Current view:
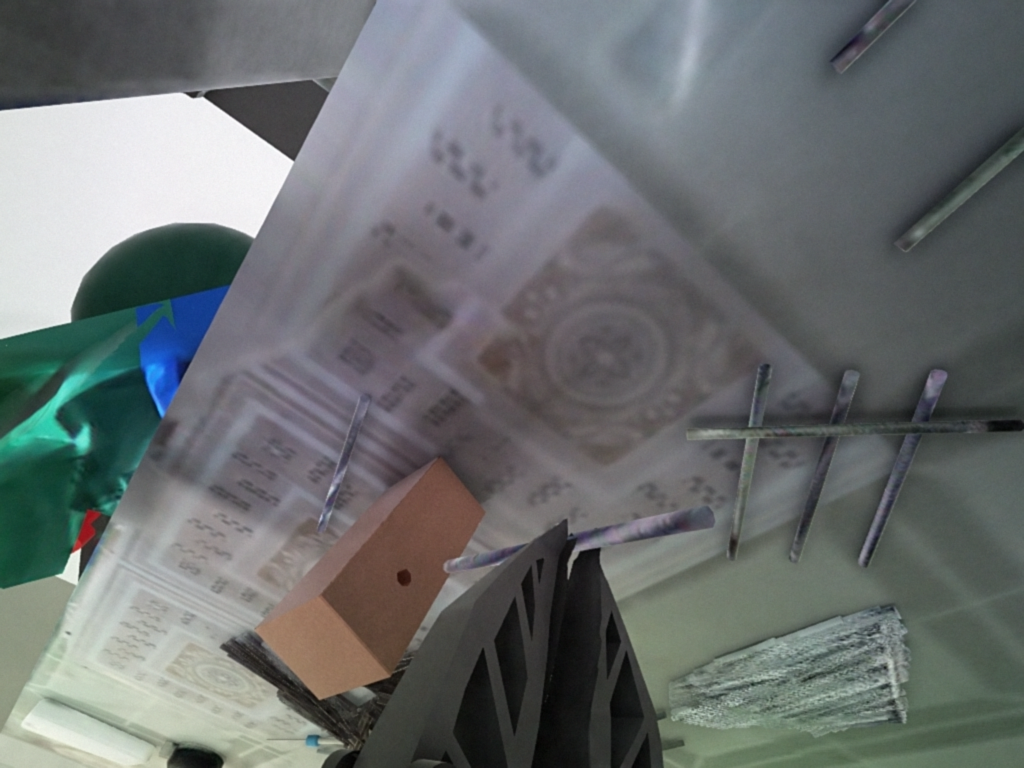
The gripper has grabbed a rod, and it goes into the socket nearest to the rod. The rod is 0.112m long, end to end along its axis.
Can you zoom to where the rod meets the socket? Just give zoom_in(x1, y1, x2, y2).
zoom_in(350, 490, 510, 650)
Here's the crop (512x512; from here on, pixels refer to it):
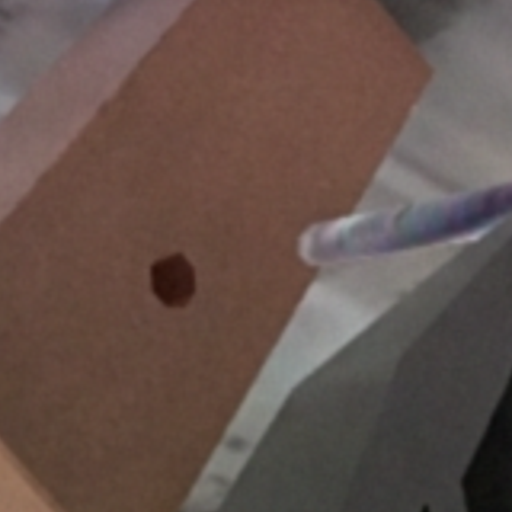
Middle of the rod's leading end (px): (315, 245)
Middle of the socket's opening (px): (173, 279)
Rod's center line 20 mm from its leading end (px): (403, 228)
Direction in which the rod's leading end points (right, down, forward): [-0.57, 0.37, 0.73]
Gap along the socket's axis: 0.0215 m
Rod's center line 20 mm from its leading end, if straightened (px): (436, 189)
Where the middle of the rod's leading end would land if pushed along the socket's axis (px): (199, 298)
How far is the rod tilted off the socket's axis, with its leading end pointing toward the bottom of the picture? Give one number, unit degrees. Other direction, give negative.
-6
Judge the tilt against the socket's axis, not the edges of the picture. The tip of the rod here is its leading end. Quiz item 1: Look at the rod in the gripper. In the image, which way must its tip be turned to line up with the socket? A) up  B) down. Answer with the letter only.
B
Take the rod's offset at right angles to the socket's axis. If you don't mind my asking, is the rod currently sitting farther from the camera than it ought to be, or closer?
farther
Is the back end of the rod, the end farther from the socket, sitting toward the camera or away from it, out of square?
Toward the camera
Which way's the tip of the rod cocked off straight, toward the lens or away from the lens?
Away
